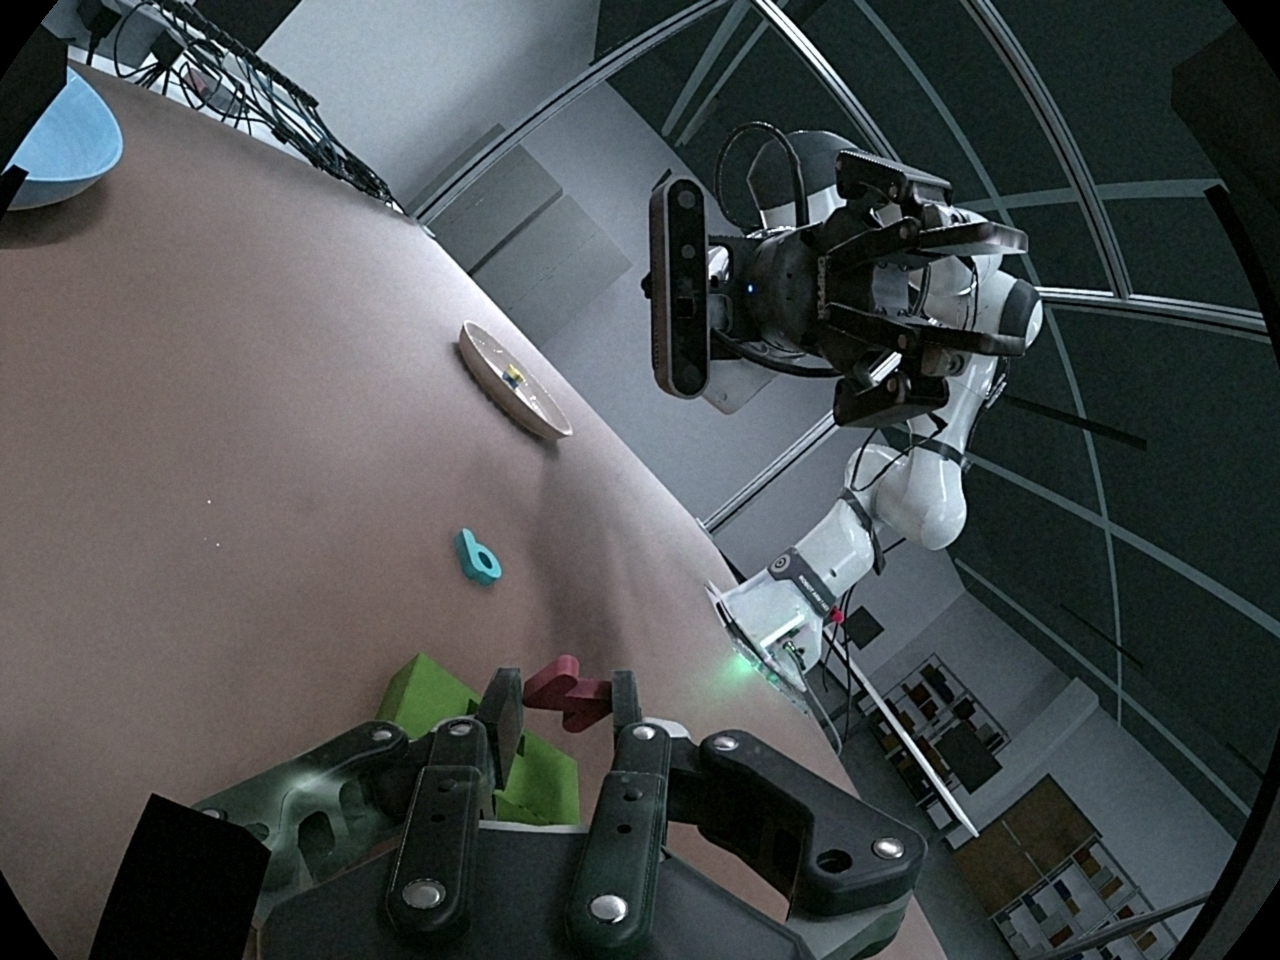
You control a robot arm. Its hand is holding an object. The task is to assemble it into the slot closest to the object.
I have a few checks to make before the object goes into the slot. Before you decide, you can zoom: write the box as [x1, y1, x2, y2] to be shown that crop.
[420, 620, 660, 860]
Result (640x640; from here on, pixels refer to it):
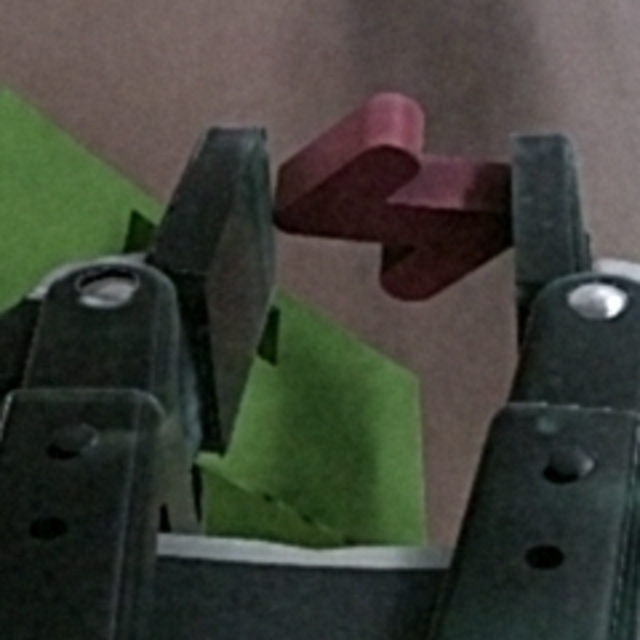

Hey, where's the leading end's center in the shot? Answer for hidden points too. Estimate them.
(341,243)

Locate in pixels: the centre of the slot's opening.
(203,289)

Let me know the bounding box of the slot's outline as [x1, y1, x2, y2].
[120, 207, 280, 367]

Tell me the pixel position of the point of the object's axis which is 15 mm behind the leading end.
(420,188)

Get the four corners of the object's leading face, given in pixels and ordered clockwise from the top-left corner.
(271,175), (412,257), (410,308), (264,227)

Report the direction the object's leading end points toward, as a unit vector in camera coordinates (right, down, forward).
[-0.71, 0.65, 0.27]

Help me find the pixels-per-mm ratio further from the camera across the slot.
4.3

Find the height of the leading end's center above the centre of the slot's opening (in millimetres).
24.8

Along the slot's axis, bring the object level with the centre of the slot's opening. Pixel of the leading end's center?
(211,332)

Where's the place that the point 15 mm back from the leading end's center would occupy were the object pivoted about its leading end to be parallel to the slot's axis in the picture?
(428,181)

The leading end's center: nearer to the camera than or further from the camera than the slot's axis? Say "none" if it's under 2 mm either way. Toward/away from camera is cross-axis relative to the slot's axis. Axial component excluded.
nearer

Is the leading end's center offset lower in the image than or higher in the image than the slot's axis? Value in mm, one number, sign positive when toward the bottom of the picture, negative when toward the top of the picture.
+5.4

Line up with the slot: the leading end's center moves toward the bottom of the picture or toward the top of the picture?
up

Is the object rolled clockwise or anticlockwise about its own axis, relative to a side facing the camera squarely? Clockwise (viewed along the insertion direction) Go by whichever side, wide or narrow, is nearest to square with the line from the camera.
anticlockwise

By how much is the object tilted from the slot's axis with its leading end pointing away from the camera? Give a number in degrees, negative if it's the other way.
+9
